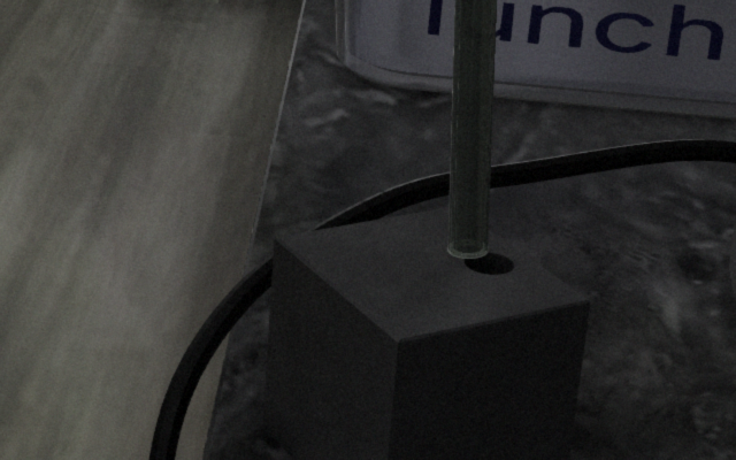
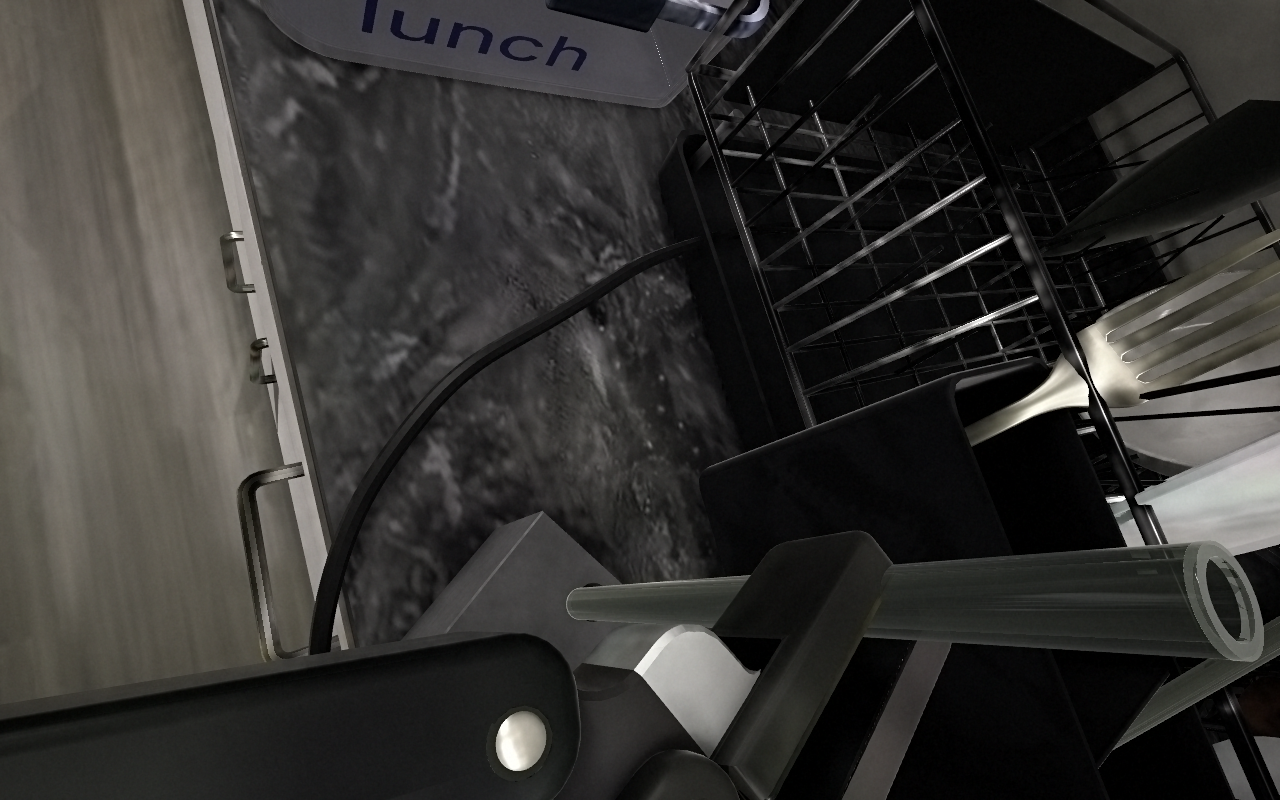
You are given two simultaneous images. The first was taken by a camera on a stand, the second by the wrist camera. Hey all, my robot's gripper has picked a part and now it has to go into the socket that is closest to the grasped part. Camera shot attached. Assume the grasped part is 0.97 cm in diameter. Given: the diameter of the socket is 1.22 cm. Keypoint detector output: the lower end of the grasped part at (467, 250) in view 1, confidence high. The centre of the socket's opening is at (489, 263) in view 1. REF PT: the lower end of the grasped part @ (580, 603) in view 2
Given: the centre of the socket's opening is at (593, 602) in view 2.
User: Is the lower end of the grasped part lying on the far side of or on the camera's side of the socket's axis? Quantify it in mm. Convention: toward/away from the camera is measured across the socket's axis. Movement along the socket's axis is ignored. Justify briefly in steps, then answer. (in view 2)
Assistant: View 2: leading end at (580, 603), socket at (593, 602)
View 1: leading end at (467, 250), socket at (489, 263)
Let g be the gap along the axis, d the offset away from view 2's camera, and s the offset downward in view 2
s ≈ 0.4 mm
In view 2 it looks -4.1 mm out along the axis: 0.43 g + 0.9 d = -4.1
In view 1 it looks 2.5 mm out along the axis: 0.91 g - 0.12 d - 0.41 s = 2.5
Solving: g = 2.2 mm, d = -5.6 mm
Answer: camera's side, 5.6 mm
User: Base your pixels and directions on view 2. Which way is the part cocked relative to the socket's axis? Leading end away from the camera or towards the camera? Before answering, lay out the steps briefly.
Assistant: Leading end at (580, 603)
50 mm back along its center line: (649, 603)
If it were straight, that would be at (661, 603)
The difference has a component of 11.8 px towards the camera
At about 3.41 px/mm, that's 11.8 / 3.41 = 3.5 mm
Its rear end leans asin(3.5 / 50) = 4° that way, so its leading end points away from the camera
Answer: away
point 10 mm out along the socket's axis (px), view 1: (493, 225)
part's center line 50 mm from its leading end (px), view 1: (474, 53)
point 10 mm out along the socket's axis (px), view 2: (606, 602)
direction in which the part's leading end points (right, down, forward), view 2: [-0.44, 0.31, 0.85]
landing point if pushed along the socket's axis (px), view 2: (577, 603)
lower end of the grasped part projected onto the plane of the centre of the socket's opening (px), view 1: (466, 258)
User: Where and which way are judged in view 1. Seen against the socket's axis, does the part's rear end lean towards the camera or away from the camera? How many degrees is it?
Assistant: away, 1°
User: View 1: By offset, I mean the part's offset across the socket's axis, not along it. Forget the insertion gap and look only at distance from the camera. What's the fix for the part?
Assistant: Move it toward the camera.
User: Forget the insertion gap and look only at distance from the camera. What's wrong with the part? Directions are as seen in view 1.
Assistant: Too far from the camera.
